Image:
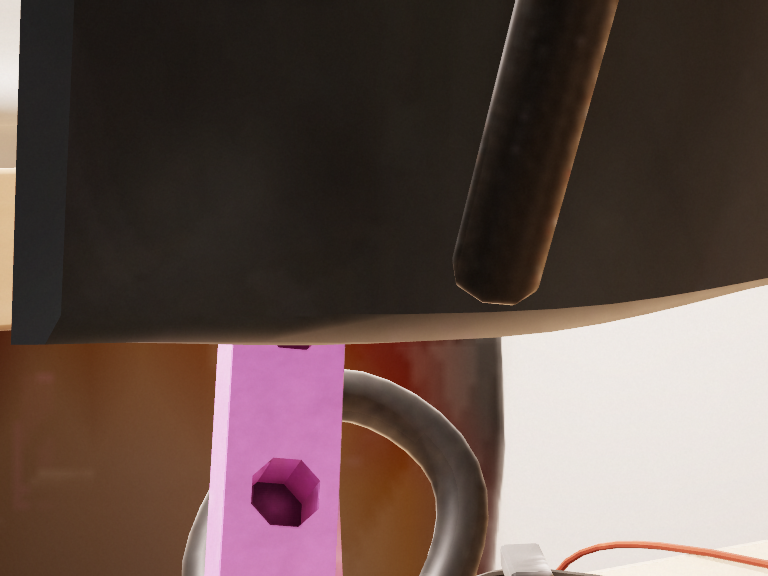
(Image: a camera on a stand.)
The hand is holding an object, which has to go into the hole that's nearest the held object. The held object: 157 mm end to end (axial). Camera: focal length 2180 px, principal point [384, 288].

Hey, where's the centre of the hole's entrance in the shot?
[285, 492]

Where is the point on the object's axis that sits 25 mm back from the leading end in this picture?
[525, 159]

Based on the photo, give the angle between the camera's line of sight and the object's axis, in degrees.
53°

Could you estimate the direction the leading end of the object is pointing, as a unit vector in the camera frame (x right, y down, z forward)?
[-0.17, 0.77, 0.61]

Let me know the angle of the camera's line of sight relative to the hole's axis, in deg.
15°

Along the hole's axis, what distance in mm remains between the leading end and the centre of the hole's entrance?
167 mm

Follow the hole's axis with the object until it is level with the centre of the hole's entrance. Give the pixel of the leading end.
[319, 495]

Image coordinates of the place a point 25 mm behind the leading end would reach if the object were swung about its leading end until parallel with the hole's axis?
[532, 233]

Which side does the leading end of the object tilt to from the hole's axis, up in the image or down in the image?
Down

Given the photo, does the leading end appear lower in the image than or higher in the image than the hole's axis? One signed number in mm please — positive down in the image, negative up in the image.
0
